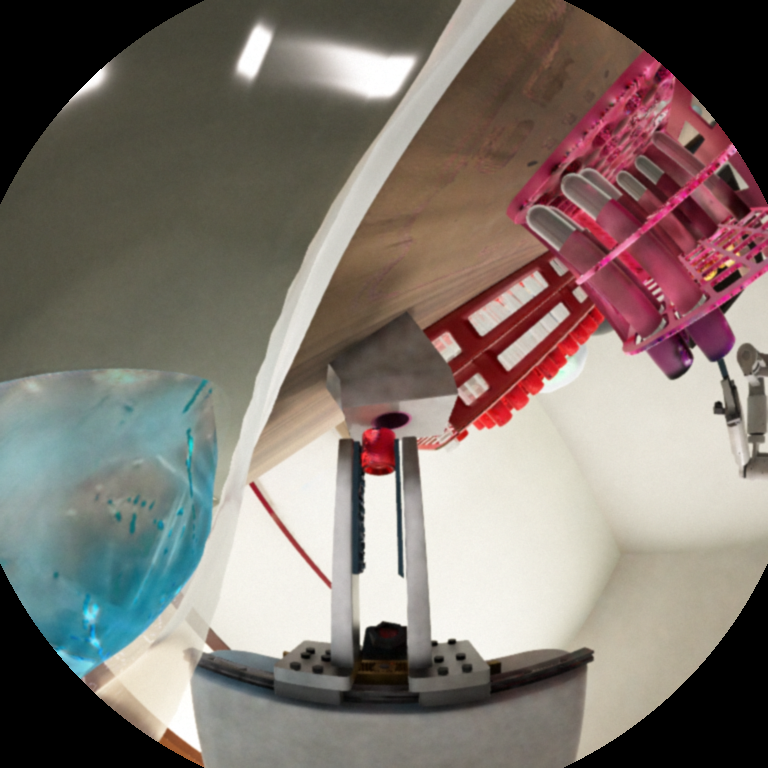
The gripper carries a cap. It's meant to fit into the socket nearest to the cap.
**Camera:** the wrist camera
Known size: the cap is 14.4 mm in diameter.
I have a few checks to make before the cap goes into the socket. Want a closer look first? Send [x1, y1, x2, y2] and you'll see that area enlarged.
[330, 390, 430, 490]
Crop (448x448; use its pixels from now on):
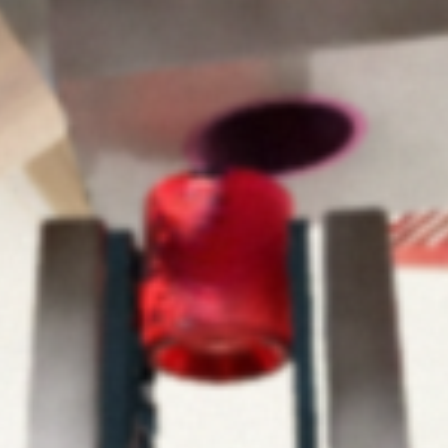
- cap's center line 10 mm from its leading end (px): (219, 297)
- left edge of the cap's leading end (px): (144, 206)
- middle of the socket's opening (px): (275, 140)
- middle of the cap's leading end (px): (219, 203)
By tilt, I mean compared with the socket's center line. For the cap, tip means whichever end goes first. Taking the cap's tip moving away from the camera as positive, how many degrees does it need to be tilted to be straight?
-5°
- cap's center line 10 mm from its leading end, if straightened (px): (231, 299)
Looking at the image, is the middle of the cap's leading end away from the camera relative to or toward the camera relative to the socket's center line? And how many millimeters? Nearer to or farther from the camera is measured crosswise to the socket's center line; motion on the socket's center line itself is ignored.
toward, 3.0 mm
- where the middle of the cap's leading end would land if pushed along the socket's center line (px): (210, 136)
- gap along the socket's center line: 7.4 mm
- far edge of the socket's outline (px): (278, 174)
